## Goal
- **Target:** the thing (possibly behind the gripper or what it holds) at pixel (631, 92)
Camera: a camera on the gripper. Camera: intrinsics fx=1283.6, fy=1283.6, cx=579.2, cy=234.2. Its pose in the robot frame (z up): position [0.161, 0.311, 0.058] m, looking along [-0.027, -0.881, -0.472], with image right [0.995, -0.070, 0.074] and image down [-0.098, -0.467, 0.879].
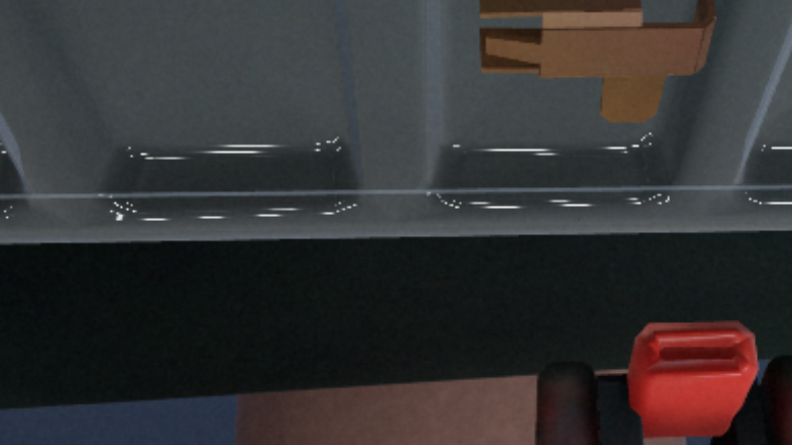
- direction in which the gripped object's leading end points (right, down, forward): [-0.05, -0.88, 0.47]
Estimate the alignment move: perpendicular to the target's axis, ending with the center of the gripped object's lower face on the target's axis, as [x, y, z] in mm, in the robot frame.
[-1.8, 6.3, 0.0]
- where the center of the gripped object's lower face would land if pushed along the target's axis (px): (657, 136)
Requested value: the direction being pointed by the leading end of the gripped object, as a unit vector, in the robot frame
[0.02, 0.00, -1.00]
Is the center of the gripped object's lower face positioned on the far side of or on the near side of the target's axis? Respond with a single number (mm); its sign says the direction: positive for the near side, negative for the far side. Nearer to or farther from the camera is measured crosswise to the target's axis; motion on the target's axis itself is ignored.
-6
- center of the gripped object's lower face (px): (683, 353)
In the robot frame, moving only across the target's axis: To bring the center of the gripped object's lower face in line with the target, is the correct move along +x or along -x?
-x
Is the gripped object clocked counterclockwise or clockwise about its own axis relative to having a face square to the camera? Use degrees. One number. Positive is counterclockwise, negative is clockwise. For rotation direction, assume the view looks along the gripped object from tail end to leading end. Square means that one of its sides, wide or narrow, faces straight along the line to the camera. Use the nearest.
-9
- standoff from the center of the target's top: 18 mm
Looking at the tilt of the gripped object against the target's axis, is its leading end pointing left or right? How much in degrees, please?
right, 1°
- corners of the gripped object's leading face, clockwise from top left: (634, 322), (753, 319), (728, 381), (621, 384)
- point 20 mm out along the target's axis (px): (659, 344)
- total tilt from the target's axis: 1°
